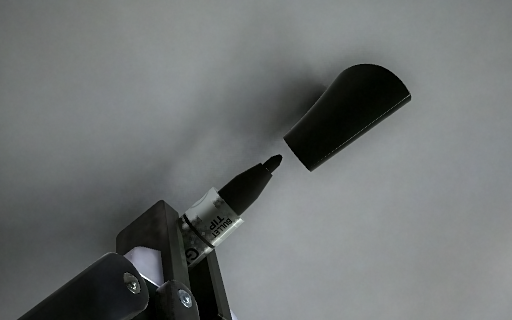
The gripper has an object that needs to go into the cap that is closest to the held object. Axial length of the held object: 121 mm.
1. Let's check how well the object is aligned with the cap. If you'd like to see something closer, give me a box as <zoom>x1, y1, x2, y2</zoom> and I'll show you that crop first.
<zoom>220, 110, 340, 230</zoom>
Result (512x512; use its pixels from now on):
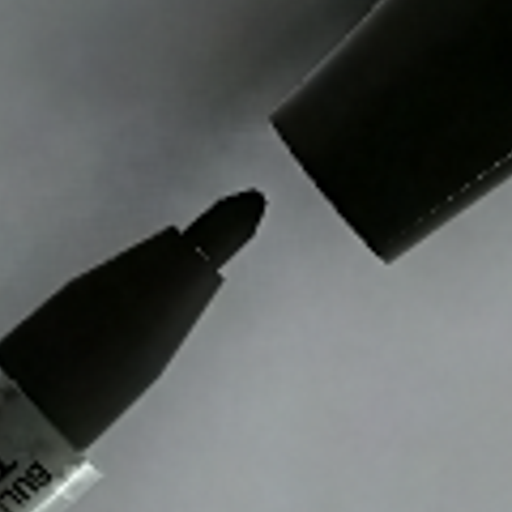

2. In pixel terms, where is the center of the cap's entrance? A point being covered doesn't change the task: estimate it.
(329, 189)

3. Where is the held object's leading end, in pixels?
(263, 193)

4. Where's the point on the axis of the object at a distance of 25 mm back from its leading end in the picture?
(26, 410)

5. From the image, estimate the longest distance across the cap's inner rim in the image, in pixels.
169 px

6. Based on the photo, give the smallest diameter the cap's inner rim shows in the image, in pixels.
14 px

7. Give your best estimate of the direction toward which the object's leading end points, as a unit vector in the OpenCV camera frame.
[0.74, -0.67, 0.03]

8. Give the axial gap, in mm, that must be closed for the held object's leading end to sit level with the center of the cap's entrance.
3.9 mm

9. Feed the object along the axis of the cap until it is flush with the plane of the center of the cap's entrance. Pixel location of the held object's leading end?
(302, 161)

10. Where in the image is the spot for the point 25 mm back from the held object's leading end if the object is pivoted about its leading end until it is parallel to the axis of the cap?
(21, 387)

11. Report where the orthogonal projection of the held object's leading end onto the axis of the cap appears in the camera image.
(290, 219)

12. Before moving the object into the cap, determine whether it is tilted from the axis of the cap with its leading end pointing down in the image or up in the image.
up

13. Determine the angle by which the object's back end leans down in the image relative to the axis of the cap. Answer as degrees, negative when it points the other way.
4

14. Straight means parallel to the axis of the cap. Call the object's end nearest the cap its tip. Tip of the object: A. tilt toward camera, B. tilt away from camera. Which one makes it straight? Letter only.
A

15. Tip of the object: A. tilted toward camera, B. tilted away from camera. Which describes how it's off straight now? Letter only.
B

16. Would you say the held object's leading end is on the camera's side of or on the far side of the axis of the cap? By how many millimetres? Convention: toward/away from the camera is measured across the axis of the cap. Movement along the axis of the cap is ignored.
Can't tell exactly from this view: somewhere between 6.0 mm to the camera's side and 11.0 mm to the far side. A closer look or another angle would help.

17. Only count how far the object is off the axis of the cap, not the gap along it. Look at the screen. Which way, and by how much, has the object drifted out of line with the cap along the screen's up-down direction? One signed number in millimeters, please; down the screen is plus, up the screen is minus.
-3.0 mm
